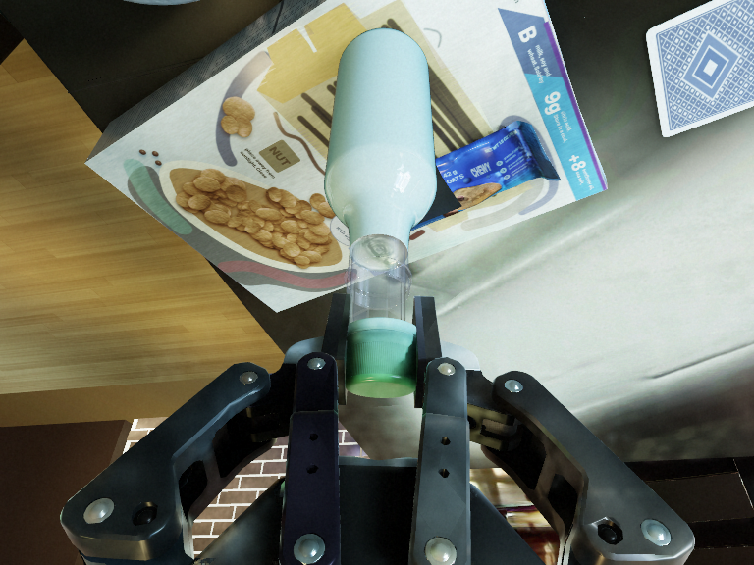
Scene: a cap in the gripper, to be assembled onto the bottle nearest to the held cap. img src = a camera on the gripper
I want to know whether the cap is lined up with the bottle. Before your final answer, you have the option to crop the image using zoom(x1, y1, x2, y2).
zoom(300, 290, 440, 430)
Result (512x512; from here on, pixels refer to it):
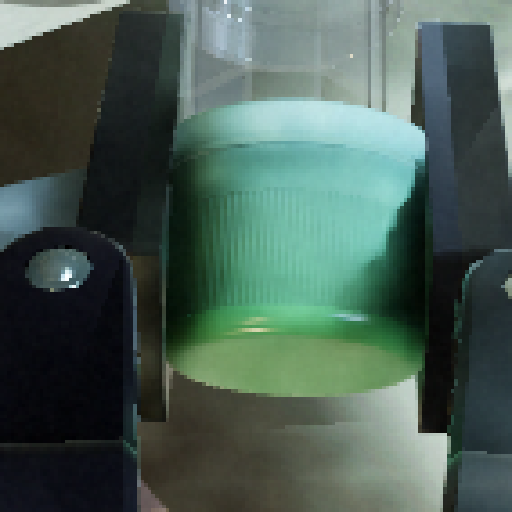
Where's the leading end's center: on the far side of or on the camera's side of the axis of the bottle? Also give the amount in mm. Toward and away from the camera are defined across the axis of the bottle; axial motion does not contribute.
Far side, 0.8 mm
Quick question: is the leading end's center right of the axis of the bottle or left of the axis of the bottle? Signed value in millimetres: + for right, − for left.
1.8
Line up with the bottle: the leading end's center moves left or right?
Left
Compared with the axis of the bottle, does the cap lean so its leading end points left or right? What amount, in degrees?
0 deg
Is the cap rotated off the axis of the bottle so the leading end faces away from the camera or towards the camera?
Towards
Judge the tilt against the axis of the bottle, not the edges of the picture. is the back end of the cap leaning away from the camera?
yes
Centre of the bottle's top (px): (281, 121)
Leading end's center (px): (299, 149)
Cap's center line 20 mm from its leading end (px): (293, 360)
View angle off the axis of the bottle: 58 deg
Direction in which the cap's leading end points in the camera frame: [0.03, -0.89, 0.45]
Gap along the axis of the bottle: 2.6 mm
